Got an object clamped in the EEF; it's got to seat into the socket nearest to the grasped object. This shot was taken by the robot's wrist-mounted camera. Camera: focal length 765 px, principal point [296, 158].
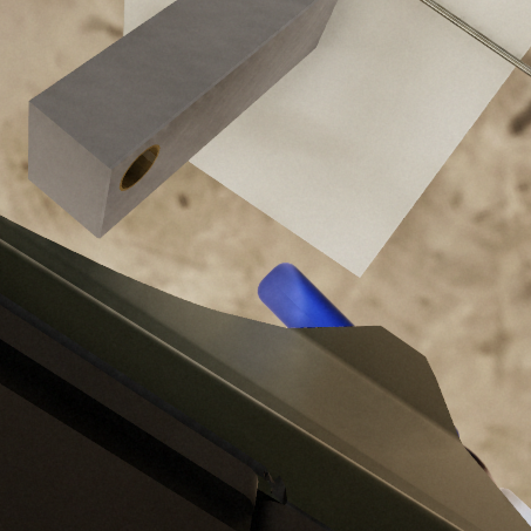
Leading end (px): [267, 273]
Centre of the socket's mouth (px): [139, 167]
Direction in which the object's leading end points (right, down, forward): [-0.73, -0.67, 0.16]
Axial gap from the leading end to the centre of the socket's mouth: 34.5 mm
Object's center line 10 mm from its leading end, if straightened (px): [305, 304]

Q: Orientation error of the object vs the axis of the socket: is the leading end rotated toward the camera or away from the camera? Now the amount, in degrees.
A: 0°

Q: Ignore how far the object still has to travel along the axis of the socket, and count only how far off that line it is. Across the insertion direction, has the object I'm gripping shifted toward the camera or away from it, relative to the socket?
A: It has shifted away from the camera.

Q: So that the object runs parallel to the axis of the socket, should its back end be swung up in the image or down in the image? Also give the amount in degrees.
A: 4° up

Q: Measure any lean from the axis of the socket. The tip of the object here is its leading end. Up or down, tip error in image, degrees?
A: Up 4°
